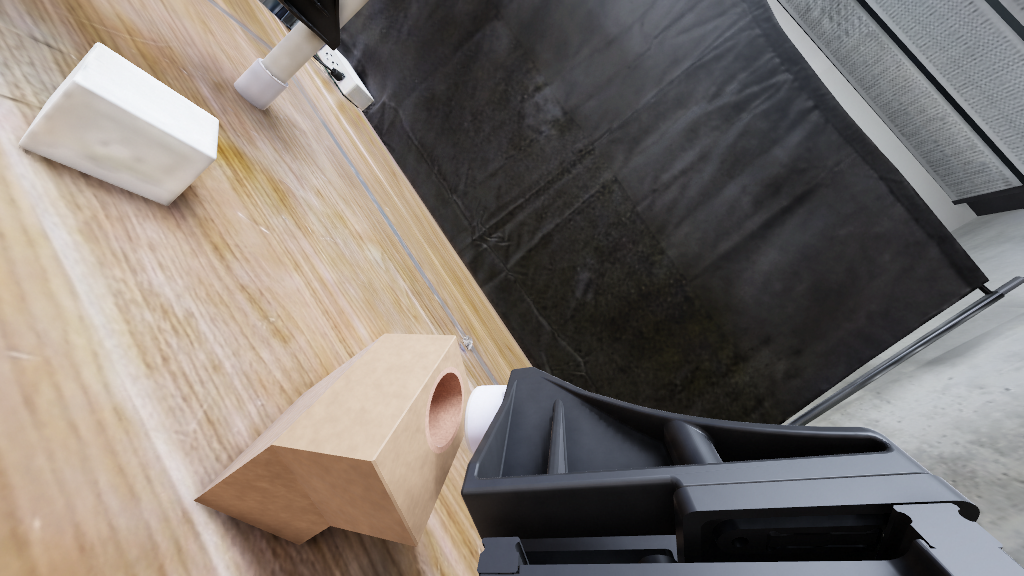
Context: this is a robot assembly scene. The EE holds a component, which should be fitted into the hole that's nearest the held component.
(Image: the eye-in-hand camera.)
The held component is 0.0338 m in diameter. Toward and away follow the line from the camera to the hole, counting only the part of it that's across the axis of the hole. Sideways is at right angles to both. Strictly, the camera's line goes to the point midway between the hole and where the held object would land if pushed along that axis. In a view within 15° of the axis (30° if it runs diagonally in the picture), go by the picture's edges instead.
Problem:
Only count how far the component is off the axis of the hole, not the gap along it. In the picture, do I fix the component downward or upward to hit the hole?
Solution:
Fix it upward in the picture.

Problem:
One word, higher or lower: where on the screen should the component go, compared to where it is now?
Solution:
higher

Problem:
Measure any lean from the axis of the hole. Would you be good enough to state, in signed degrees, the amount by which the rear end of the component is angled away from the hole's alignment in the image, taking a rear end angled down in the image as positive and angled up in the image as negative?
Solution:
-5°

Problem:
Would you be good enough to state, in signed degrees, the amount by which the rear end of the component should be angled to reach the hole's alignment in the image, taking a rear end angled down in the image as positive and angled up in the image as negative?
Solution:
+5°

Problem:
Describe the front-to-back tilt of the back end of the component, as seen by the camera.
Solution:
Leaning toward the camera

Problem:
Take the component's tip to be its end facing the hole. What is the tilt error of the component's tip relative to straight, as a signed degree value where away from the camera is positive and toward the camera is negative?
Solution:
+5°

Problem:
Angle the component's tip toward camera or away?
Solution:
toward
